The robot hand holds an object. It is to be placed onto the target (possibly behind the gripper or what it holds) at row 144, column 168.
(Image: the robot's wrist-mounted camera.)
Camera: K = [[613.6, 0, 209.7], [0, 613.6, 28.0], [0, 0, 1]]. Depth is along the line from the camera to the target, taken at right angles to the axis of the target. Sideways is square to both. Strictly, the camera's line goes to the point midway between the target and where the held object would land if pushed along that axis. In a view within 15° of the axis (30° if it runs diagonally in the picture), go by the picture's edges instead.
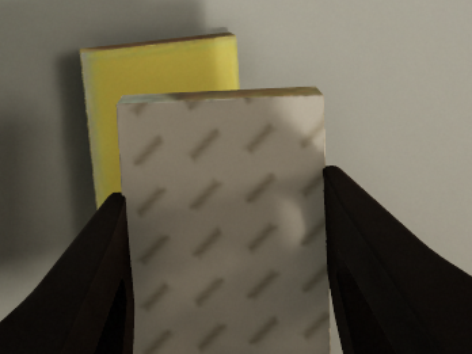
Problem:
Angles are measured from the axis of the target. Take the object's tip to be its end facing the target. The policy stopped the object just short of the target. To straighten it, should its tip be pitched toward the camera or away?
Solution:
Its tip should be pitched toward the camera.

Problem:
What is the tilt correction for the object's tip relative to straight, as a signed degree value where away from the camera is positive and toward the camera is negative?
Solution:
-8.9°

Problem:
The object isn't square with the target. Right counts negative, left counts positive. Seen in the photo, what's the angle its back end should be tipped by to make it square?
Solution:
-11.1°

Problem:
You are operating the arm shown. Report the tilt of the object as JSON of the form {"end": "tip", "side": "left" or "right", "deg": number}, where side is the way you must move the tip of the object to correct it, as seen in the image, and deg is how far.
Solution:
{"end": "tip", "side": "left", "deg": 11.1}

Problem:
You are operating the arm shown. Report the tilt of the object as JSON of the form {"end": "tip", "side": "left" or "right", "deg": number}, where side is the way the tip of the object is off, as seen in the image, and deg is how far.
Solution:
{"end": "tip", "side": "right", "deg": 11.1}

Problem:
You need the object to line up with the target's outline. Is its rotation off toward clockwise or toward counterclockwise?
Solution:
It's off toward clockwise.

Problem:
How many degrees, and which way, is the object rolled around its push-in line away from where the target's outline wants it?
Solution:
1.8° clockwise.

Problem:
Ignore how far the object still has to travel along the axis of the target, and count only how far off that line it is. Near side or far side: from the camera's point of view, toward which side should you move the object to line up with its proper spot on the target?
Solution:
Near side

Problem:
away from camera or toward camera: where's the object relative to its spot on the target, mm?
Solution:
away from camera, 4.0 mm

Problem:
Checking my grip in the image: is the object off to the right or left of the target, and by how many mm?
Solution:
Right, 2.4 mm

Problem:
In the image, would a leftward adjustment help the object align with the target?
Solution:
Yes

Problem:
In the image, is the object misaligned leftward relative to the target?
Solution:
No
